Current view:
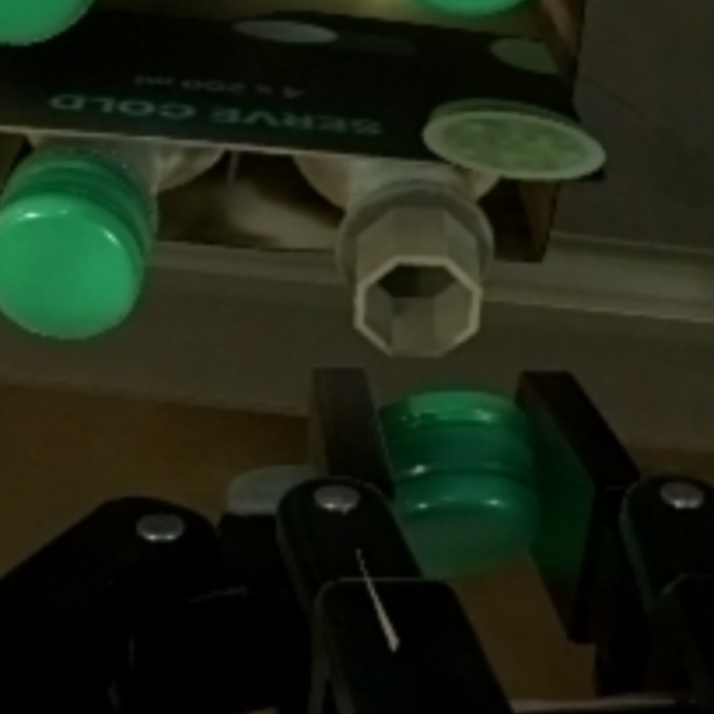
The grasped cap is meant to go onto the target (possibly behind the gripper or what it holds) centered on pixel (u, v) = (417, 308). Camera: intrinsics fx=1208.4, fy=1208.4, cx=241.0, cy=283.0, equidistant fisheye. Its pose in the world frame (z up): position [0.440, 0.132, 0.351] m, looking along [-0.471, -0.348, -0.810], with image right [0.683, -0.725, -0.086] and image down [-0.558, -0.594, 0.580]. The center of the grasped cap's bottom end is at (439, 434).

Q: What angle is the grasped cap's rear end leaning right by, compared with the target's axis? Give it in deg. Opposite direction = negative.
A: +2
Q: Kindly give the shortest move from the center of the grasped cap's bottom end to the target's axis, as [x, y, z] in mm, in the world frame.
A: [1.3, 5.1, 0.0]
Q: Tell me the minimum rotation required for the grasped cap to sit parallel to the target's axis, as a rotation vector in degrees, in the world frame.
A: [-16, 10, 0]
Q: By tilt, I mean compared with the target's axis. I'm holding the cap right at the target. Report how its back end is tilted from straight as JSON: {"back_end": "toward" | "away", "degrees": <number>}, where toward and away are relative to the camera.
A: {"back_end": "away", "degrees": 19}
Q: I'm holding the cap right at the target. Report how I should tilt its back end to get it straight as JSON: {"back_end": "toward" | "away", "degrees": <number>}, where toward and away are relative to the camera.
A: {"back_end": "toward", "degrees": 19}
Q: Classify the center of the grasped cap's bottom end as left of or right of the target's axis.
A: right
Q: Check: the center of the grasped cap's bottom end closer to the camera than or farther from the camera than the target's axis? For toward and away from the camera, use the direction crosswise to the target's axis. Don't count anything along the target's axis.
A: farther
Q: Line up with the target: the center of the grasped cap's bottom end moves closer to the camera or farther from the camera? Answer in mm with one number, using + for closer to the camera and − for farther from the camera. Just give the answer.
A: +4.8
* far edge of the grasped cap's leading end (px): (439, 474)
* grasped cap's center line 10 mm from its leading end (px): (445, 498)
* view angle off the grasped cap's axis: 62 degrees
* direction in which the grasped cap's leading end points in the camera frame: [0.00, -0.81, 0.58]
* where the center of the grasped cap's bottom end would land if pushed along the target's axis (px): (432, 332)
